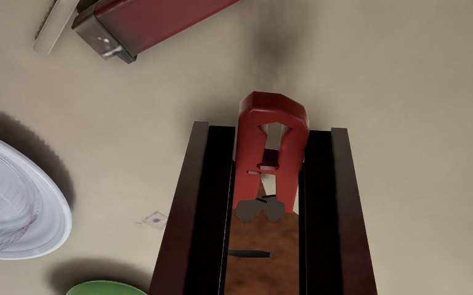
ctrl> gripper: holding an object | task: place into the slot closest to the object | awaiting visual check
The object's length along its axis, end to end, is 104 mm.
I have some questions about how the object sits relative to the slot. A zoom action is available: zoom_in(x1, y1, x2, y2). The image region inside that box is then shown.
zoom_in(170, 60, 380, 270)
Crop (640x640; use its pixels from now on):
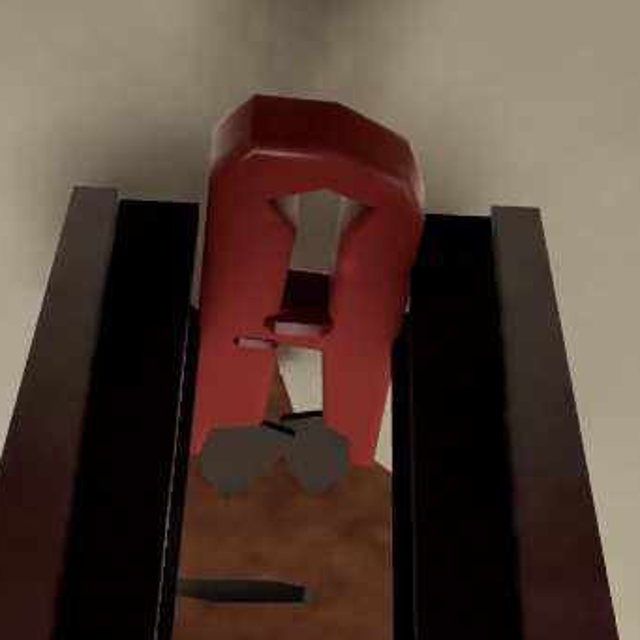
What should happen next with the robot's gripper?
Swing the object's tail end 19° farther from the camera, pivoting on its leading end. Shift the object 1.9 mm left and 5.4 mm closer to the camera. Then guide it straight in.
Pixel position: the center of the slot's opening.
(240, 591)
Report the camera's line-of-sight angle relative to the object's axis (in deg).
16
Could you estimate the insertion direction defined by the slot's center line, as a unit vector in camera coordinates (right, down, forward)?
[-0.06, 0.68, 0.73]
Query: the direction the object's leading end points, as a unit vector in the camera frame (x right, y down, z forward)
[-0.01, 0.42, 0.91]
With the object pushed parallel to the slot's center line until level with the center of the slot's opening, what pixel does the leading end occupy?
(257, 562)
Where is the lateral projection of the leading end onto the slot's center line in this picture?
(250, 527)
